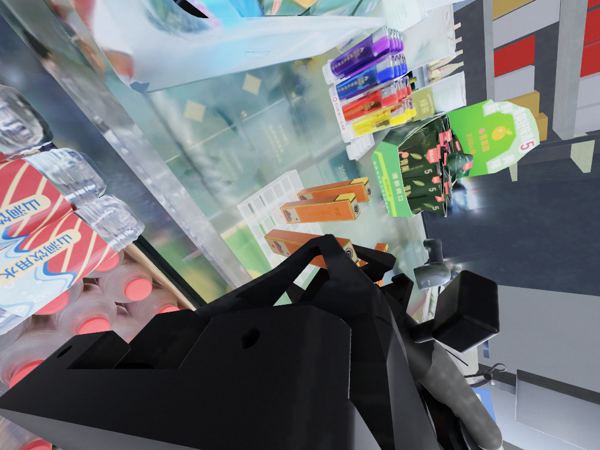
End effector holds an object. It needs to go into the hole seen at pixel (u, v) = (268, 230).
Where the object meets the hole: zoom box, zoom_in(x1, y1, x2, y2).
zoom_in(240, 210, 340, 310)
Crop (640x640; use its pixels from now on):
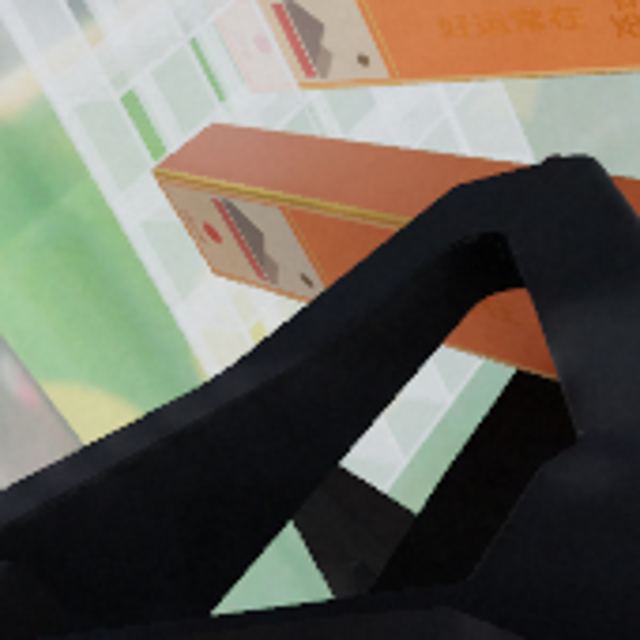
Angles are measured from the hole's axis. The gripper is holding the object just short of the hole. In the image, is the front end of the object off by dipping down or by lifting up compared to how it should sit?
up
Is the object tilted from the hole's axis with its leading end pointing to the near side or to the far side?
Far side
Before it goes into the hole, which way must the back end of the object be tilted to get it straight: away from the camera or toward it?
The back end must be tilted 12° away from the camera.
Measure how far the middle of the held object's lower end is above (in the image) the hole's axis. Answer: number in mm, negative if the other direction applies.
-9
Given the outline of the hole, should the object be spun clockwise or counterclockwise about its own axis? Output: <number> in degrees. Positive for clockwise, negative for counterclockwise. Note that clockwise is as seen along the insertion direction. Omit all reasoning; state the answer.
1
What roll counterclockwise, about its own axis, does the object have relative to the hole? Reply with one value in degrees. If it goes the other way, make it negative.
1
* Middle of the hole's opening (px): [184, 129]
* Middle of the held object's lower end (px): [212, 198]
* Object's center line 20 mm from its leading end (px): [298, 217]
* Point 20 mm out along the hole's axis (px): [291, 126]
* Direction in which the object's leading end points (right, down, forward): [-0.60, -0.05, 0.80]
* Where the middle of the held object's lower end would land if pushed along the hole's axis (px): [183, 197]
